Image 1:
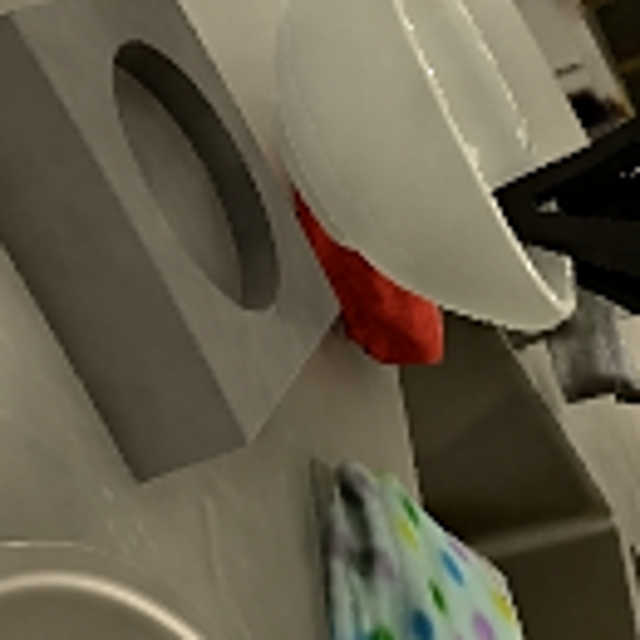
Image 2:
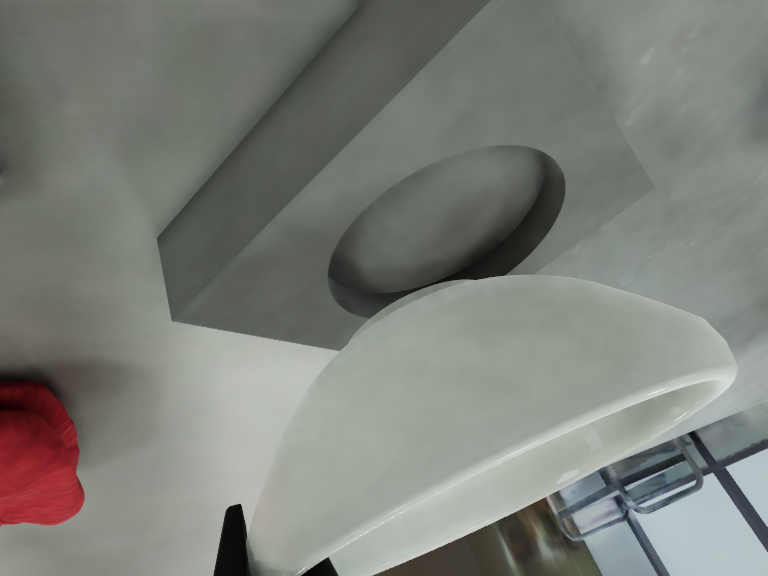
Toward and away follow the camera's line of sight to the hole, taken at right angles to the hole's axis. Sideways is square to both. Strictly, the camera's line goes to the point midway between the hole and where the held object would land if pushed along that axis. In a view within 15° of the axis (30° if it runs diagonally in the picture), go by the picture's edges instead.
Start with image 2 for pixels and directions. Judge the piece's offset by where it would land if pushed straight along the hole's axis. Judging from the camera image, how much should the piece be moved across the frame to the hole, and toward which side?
19.6 mm toward the right
